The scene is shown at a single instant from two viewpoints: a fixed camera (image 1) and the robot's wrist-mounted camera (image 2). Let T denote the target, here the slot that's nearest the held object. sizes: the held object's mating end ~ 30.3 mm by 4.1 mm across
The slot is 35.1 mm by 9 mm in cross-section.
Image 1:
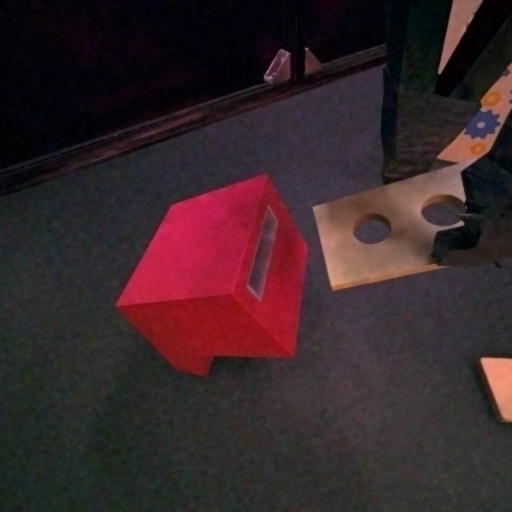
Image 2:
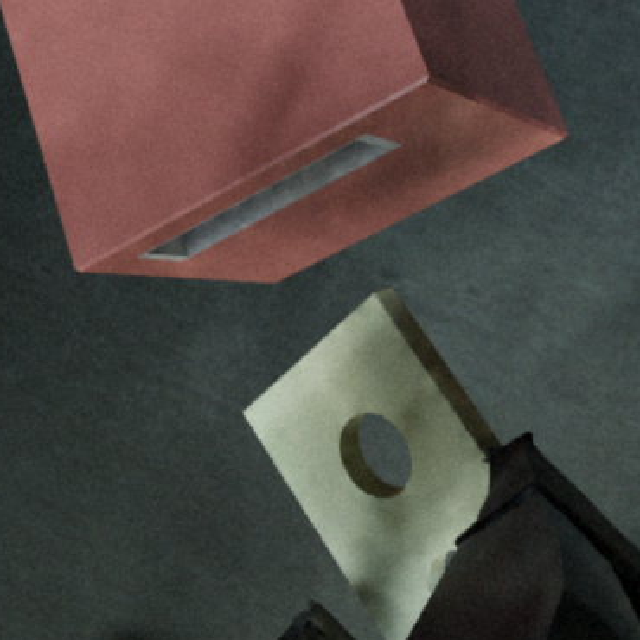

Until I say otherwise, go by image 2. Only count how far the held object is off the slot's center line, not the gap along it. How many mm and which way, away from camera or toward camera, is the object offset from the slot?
2.3 mm away from the camera.
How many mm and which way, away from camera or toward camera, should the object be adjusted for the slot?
2.3 mm toward the camera.
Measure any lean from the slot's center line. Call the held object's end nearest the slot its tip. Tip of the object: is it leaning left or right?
Left.
